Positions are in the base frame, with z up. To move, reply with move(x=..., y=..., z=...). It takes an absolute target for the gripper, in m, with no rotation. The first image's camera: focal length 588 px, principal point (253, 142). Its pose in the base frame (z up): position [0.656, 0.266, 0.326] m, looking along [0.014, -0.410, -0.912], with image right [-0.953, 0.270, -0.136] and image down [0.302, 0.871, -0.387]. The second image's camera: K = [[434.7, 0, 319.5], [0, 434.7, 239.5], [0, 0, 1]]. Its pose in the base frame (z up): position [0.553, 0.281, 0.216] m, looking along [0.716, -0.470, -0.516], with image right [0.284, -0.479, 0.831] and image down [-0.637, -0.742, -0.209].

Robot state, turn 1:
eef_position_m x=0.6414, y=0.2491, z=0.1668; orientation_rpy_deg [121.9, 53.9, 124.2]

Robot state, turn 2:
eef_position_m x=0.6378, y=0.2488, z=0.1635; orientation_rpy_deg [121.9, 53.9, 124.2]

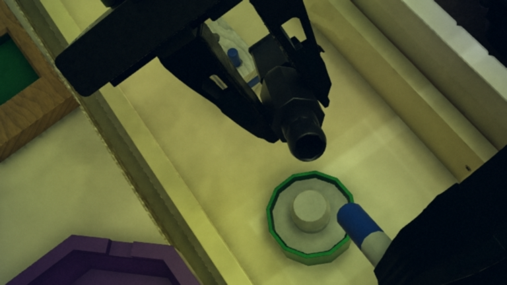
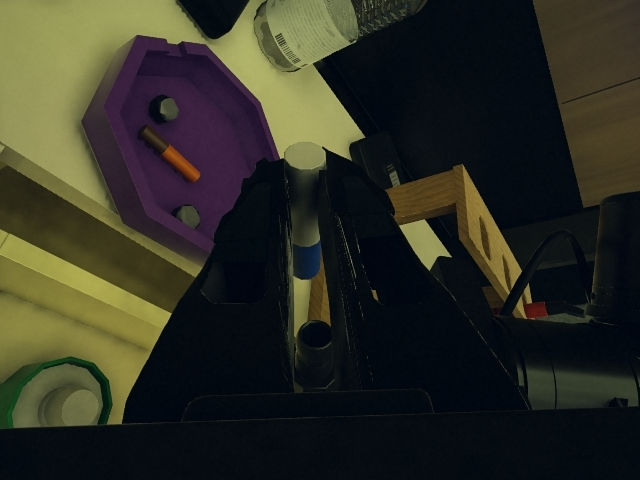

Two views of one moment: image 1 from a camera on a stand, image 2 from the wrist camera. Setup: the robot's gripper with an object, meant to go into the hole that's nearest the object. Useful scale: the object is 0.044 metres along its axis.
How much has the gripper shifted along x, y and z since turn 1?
x=-0.0036, y=-0.0003, z=-0.0033
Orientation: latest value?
[121.9, 53.9, 124.2]
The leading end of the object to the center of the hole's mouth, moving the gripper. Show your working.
Now at x=0.6378, y=0.2488, z=0.1635
Move by x=0.0034, y=-0.0314, z=-0.0156
x: 0.6378 + 0.0034 = 0.6412
y: 0.2488 - 0.0314 = 0.2174
z: 0.1635 - 0.0156 = 0.1479
Answer: move(x=0.6412, y=0.2174, z=0.1479)
